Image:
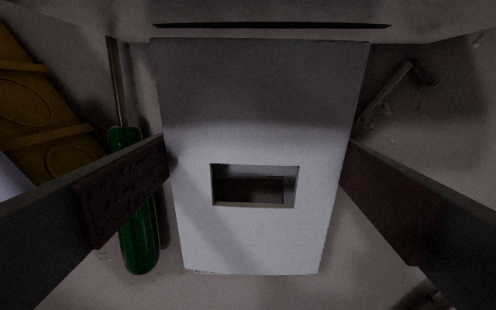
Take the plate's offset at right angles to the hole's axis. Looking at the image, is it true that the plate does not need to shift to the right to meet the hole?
No
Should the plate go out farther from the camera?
No
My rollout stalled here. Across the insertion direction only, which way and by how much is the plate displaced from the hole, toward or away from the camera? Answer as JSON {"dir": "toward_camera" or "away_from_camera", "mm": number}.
{"dir": "away_from_camera", "mm": 2}
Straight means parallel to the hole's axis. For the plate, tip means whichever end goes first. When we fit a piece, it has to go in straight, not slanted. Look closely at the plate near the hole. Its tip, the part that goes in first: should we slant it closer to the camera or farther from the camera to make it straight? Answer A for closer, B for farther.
B
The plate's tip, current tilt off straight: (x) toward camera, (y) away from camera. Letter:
x
